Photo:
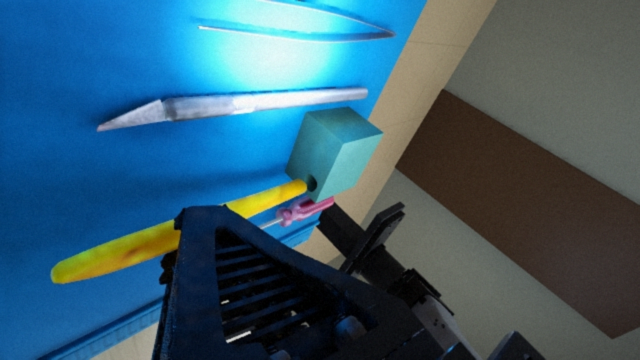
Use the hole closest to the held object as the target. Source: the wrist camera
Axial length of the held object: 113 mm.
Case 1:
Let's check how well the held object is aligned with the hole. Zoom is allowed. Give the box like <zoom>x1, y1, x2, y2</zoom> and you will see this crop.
<zoom>240, 110, 340, 210</zoom>
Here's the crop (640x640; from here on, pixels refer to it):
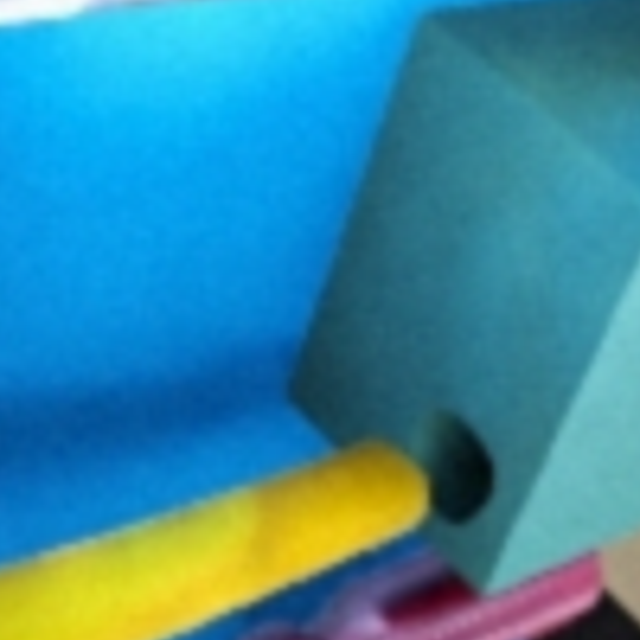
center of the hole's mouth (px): (449, 466)
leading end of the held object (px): (400, 481)
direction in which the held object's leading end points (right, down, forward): [0.54, -0.21, 0.82]
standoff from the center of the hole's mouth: 6.4 mm
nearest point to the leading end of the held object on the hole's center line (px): (399, 484)
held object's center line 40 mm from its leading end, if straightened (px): (18, 620)
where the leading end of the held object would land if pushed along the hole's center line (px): (450, 463)
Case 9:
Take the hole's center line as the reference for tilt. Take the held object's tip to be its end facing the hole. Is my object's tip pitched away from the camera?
Yes.
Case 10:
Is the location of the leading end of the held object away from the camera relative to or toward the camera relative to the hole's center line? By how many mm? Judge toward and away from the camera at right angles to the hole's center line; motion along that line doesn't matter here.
toward, 0.2 mm
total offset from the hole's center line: 0.3 mm
